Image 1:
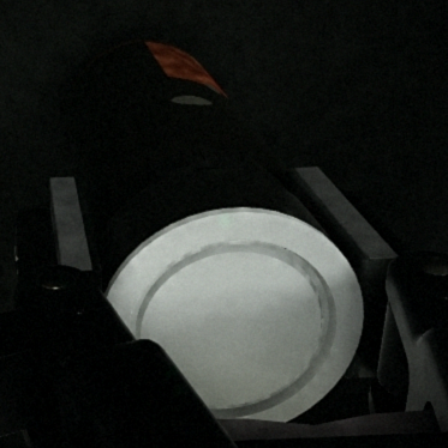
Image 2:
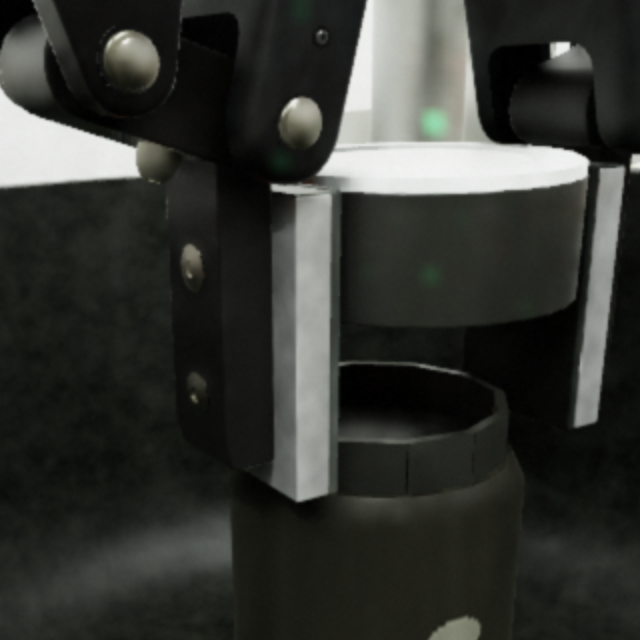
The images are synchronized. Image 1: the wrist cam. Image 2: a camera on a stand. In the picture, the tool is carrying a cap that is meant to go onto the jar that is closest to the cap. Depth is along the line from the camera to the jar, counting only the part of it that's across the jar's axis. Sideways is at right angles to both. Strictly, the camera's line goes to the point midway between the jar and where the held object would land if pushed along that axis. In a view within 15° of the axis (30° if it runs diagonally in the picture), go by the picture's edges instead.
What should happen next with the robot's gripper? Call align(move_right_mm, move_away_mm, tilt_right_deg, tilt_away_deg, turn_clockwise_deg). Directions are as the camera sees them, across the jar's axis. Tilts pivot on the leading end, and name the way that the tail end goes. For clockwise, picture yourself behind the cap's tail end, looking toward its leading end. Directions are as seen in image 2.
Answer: align(-4.2, -1.1, 0, 0, 0)

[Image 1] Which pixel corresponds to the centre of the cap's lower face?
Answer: [205, 277]

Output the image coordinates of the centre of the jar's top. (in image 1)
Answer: [207, 245]

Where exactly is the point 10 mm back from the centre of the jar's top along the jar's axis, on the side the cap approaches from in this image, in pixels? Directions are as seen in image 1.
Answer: [220, 271]

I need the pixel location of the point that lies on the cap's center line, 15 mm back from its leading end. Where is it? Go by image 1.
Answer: [227, 326]

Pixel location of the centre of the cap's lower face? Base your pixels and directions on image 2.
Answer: [411, 289]

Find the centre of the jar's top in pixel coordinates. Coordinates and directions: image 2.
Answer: [376, 397]

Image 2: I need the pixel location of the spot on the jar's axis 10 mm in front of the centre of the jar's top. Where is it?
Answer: [378, 326]

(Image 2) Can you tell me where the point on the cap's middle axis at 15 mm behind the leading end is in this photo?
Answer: [416, 171]

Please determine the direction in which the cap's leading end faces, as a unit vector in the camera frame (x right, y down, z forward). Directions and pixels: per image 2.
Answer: [0.02, 0.93, 0.37]

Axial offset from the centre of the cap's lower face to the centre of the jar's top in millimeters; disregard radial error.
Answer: 14.8 mm

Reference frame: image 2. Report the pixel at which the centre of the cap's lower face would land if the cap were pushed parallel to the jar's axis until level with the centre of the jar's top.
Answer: [407, 395]

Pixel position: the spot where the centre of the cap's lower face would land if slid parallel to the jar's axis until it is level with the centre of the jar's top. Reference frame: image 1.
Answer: [187, 238]
